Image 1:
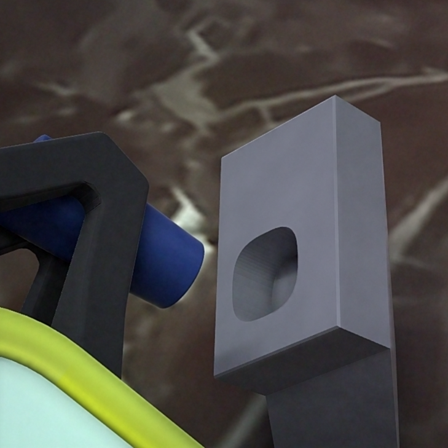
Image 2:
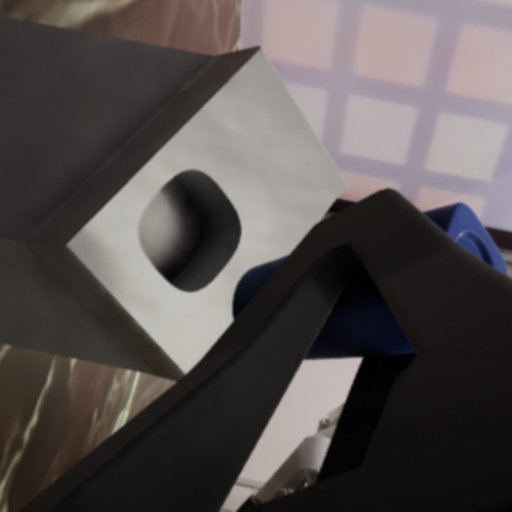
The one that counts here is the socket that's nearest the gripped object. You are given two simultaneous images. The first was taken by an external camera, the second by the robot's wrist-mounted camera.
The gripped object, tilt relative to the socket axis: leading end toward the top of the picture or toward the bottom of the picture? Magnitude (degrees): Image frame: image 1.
8 deg down
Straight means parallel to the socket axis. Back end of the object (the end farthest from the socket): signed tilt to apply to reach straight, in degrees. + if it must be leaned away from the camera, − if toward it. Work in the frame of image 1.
-12°
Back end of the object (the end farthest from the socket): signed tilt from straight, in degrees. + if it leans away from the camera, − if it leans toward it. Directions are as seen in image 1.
12°
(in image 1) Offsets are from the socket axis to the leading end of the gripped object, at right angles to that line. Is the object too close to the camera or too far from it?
Too close
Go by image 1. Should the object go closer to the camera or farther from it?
Farther
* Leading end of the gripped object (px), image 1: (181, 275)
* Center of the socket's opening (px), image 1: (264, 273)
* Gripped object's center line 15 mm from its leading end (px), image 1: (120, 239)
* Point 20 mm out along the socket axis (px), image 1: (198, 244)
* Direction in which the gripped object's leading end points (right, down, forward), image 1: [0.71, 0.51, 0.48]
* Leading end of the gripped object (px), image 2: (267, 313)
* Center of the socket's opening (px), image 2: (192, 230)
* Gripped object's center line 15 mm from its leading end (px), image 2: (336, 299)
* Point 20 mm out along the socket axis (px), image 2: (258, 233)
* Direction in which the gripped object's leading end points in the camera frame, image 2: [-0.76, 0.22, 0.61]
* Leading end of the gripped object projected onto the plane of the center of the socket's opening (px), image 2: (168, 298)
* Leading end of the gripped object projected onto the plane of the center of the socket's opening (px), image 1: (281, 316)
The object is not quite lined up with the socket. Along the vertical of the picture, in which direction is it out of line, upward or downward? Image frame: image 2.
Downward
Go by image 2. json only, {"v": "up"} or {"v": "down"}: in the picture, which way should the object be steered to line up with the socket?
{"v": "up"}
